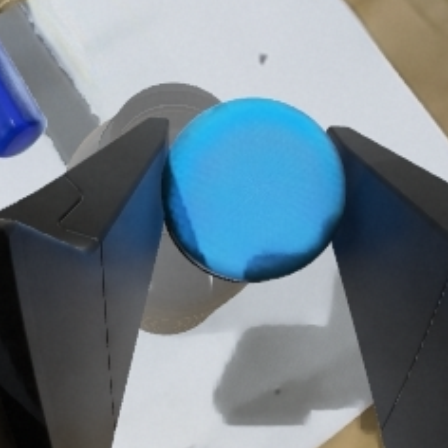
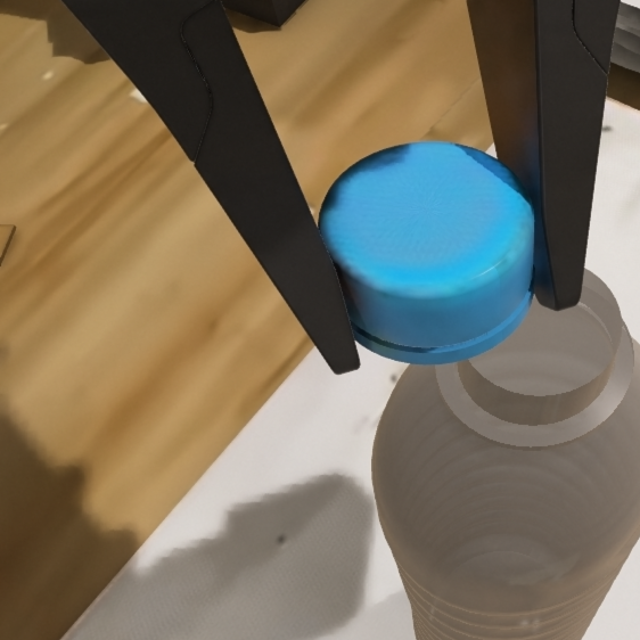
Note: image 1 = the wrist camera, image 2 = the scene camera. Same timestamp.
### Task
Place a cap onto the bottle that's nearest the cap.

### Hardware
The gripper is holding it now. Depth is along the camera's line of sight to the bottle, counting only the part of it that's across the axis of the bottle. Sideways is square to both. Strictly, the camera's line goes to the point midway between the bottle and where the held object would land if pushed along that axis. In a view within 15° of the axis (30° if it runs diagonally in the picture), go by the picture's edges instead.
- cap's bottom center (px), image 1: (245, 199)
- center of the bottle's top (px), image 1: (175, 141)
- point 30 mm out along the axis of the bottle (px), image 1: (188, 79)
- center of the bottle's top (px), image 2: (540, 322)
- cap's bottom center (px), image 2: (433, 282)
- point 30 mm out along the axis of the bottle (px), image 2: (542, 201)
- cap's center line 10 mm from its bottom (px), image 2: (428, 238)
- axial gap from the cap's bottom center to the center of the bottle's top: 3.1 mm
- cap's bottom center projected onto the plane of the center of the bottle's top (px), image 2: (435, 293)
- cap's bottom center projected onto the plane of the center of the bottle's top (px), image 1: (242, 202)

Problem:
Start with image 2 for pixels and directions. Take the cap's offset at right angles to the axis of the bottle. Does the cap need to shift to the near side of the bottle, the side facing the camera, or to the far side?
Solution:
near

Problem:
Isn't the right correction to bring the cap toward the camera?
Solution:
Yes

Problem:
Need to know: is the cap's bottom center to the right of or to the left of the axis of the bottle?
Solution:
left

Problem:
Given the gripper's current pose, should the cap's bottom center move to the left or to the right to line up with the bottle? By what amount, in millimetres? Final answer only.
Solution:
right, 16.4 mm

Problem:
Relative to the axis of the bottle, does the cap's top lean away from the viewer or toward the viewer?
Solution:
away

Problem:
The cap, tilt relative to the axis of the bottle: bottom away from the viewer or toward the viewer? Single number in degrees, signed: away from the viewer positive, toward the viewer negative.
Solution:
-6

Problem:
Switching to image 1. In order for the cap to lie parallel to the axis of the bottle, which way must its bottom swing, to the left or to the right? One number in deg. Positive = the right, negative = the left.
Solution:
-1

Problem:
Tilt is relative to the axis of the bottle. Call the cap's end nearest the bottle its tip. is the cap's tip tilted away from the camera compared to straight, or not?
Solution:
yes

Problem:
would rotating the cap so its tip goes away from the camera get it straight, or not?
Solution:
no
